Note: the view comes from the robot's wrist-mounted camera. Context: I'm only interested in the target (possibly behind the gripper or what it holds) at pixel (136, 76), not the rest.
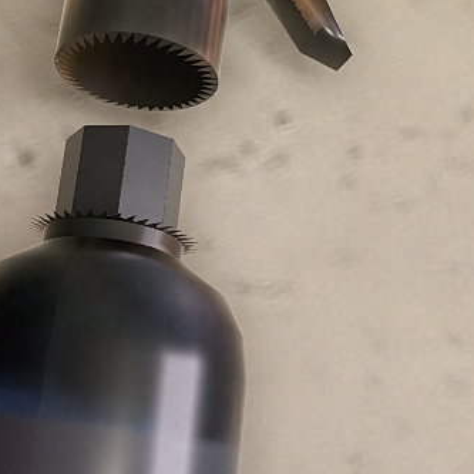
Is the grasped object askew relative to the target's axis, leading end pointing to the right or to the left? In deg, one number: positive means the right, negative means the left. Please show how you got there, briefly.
Leading end at (126, 148)
50 mm back along its center line: (86, 439)
If it were straight, that would be at (82, 438)
The difference has a component of 3.5 px to the right
At about 6.23 px/mm, that's 3.5 / 6.23 = 0.6 mm
Its rear end leans asin(0.6 / 50) = 1° that way, so its leading end points to the left
So: -1

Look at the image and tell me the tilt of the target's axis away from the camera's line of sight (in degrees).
64°

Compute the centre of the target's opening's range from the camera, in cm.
15.1 cm

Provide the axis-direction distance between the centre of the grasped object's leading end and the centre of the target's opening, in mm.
14.5 mm

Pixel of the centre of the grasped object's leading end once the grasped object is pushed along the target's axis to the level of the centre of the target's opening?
(137, 72)
